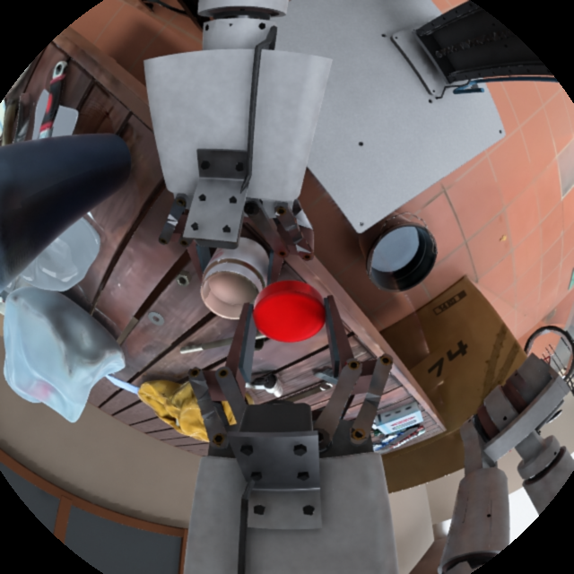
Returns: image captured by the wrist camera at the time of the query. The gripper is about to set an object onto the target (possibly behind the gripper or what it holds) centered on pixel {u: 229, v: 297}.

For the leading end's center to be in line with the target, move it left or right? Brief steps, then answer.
Leading end at (289, 308), target at (229, 297)
Gap along the axis ≈ 6.5 mm
Pushed straight on, it lands at (289, 303)
Its miss has a component of 60.1 px right
Scale that way ≈ 1.23 px/mm
Offset = 60.1 / 1.23 = 48.9 mm
So: Left
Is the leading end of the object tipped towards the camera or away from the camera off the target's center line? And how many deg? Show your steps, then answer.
If it were straight, the object would be seen about 41° from end-on
It's seen about 43° from end-on
Its back end leans 43 - 41 = 2° away from the camera, so its leading end points towards the camera
So: 2 degrees towards
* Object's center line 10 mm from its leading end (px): (289, 317)
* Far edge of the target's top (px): (228, 319)
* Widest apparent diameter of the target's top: 61 px
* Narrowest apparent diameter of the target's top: 46 px
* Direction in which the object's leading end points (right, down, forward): [0.00, -0.61, 0.79]
